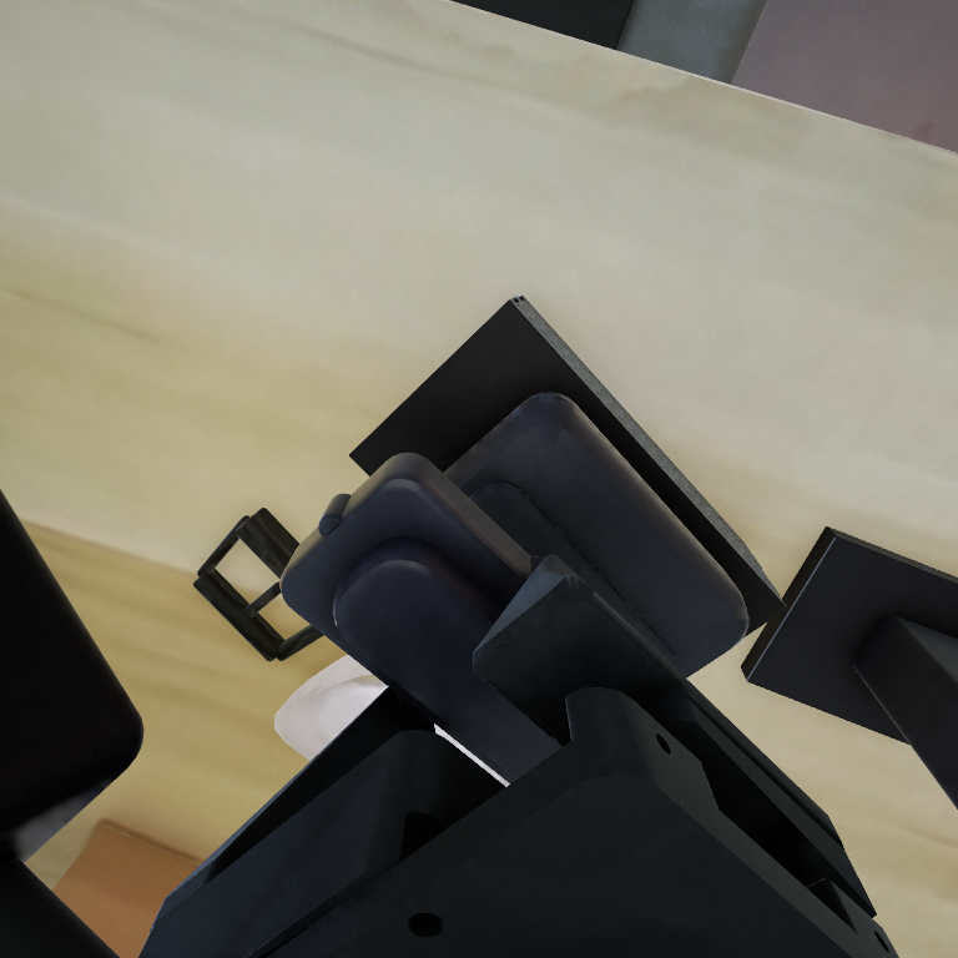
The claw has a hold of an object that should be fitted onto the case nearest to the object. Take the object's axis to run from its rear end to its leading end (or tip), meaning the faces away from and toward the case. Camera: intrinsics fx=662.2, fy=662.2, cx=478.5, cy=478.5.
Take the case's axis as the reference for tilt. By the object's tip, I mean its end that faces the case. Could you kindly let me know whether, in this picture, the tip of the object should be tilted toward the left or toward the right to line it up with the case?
The tip should be tilted toward the right.
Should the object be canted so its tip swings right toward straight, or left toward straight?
Right
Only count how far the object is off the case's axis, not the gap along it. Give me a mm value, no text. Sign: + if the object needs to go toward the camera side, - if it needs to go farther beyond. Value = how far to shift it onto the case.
-12
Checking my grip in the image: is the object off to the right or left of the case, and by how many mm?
Left, 27 mm
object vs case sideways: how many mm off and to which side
27 mm, left
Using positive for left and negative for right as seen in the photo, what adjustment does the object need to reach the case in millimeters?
-27 mm
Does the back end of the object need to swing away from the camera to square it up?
No
